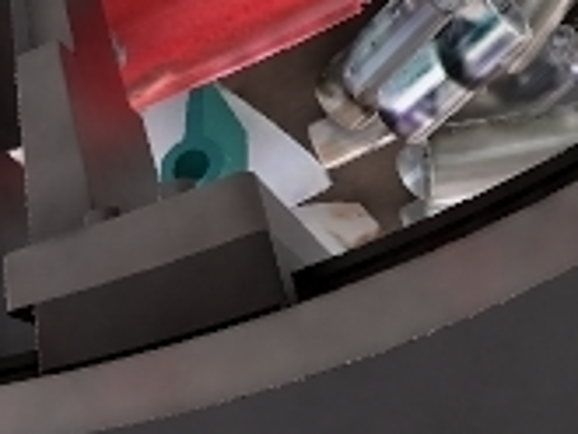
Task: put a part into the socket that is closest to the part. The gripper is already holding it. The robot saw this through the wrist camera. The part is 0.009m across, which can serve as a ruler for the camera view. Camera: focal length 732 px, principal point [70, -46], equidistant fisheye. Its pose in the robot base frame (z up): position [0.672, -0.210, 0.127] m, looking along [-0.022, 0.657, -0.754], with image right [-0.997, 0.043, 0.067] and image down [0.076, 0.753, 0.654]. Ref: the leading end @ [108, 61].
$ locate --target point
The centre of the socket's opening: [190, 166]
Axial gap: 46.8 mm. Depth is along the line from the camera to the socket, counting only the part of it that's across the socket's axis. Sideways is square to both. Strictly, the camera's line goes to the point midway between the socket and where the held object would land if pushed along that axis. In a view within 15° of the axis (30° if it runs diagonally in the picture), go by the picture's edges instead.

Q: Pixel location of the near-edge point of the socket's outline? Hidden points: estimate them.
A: [201, 178]

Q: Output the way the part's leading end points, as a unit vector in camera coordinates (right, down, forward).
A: [0.50, 0.64, 0.58]

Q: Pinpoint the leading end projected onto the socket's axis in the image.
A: [108, 69]

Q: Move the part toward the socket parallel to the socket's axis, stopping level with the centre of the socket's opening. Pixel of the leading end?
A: [190, 158]

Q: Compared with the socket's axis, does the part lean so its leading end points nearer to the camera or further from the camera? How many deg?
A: Can't tell exactly from this view: probably between 29° nearer and 13° further. A closer look or another angle would help.

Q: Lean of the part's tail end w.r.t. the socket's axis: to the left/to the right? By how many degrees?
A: Hard to tell from this view: probably between 27° left and 14° right. A closer look or another angle would help.

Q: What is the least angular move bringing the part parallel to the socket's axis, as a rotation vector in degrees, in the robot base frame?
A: [-1, -1, -1]

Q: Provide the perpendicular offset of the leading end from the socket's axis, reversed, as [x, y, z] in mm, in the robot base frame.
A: [0.3, 0.2, 2.2]

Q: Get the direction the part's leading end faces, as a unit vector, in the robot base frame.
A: [-0.46, 0.89, 0.02]

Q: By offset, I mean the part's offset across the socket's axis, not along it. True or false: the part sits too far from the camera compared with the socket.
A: True

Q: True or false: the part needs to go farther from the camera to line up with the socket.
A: False
